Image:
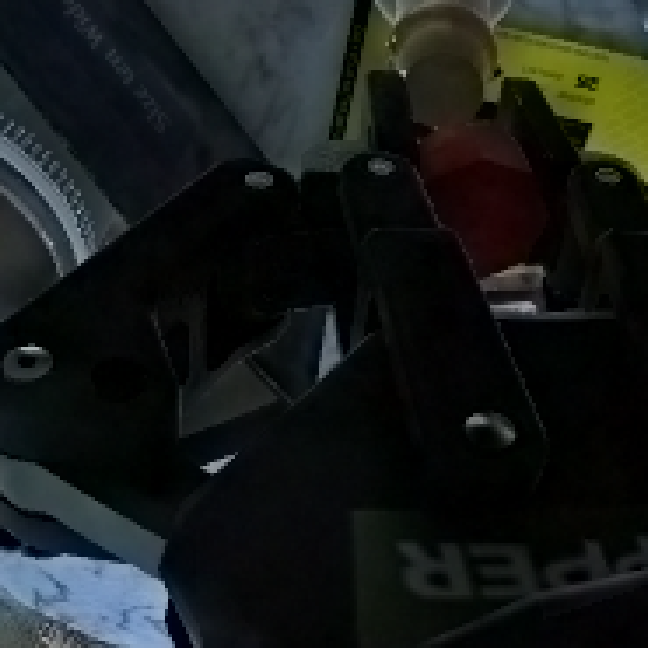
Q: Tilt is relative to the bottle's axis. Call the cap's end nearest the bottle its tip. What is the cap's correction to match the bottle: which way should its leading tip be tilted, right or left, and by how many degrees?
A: Right, 9 degrees
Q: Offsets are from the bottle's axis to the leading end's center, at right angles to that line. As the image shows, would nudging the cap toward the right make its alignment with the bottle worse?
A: Yes
